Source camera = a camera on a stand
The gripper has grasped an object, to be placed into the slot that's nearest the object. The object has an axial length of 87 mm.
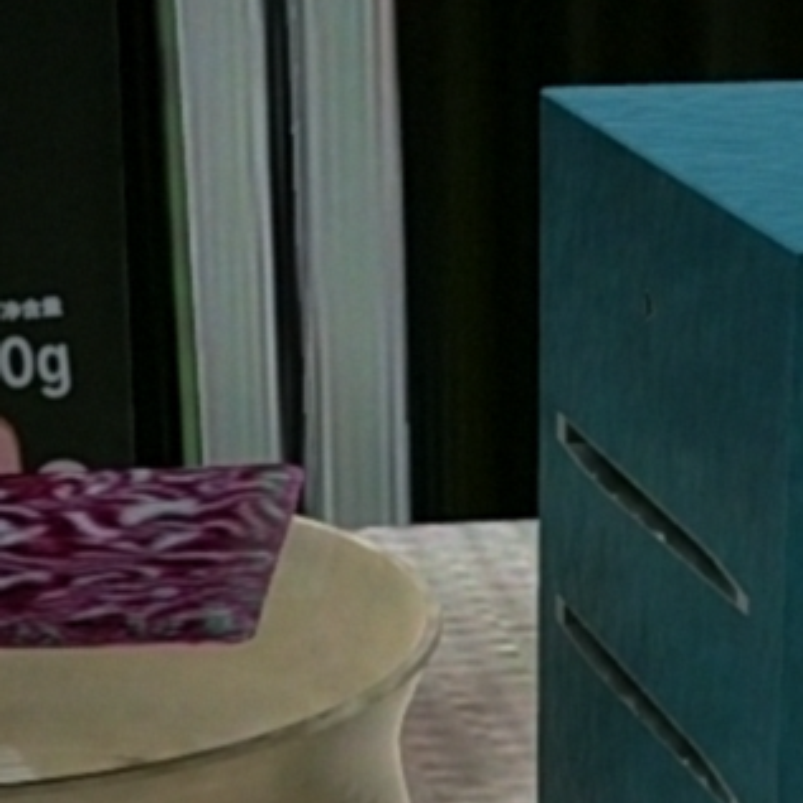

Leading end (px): [282, 547]
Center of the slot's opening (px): [644, 510]
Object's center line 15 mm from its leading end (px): [134, 548]
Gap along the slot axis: 39.8 mm
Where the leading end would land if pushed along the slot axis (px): [651, 519]

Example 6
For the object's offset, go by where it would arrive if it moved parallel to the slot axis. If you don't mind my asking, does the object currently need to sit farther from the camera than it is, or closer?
farther

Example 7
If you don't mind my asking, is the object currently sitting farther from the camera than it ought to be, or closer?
closer

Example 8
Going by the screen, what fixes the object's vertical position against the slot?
Bring it higher

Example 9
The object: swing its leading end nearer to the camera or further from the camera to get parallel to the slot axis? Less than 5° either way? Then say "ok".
Further

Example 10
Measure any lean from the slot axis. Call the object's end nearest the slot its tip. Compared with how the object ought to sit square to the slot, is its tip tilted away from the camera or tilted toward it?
Toward it
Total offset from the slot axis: 2.4 mm
